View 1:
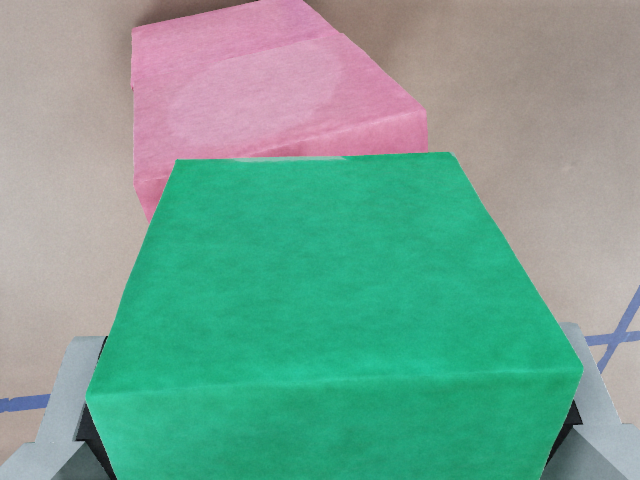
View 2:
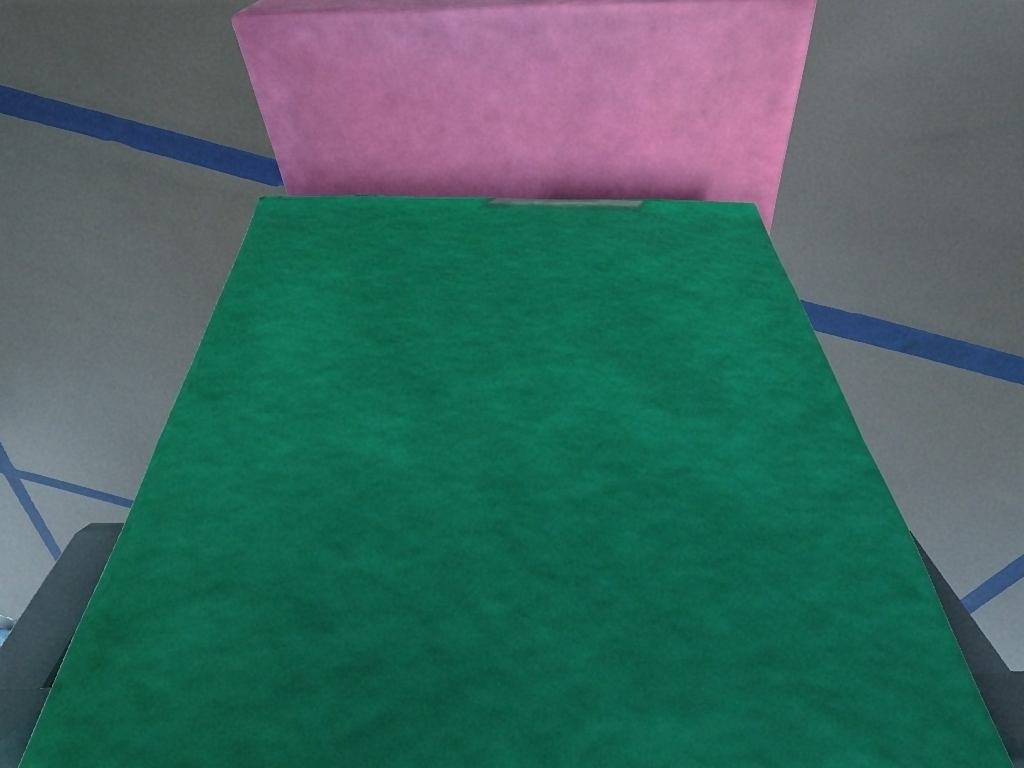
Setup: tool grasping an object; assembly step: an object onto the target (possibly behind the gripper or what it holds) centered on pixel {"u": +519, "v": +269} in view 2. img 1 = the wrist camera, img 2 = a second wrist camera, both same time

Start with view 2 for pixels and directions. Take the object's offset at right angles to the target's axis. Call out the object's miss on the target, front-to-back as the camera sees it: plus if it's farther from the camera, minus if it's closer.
+7 mm
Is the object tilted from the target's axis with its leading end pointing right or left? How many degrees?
left, 14 degrees
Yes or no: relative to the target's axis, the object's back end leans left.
no
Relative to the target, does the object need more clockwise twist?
No.
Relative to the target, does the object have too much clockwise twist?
Yes.
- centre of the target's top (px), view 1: (308, 266)
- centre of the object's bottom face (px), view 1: (317, 277)
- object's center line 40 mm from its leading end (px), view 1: (319, 462)
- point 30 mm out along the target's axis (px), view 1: (348, 366)
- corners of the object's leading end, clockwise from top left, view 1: (172, 157), (455, 151), (427, 369), (211, 374)
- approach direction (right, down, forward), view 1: [-0.25, -0.56, 0.79]
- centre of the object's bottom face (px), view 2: (505, 391)
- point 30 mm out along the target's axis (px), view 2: (460, 449)
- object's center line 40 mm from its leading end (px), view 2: (526, 764)
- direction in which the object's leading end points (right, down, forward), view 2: [-0.05, -0.72, 0.69]
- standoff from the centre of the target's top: 14 mm
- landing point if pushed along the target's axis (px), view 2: (526, 319)
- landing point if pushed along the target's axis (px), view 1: (301, 237)
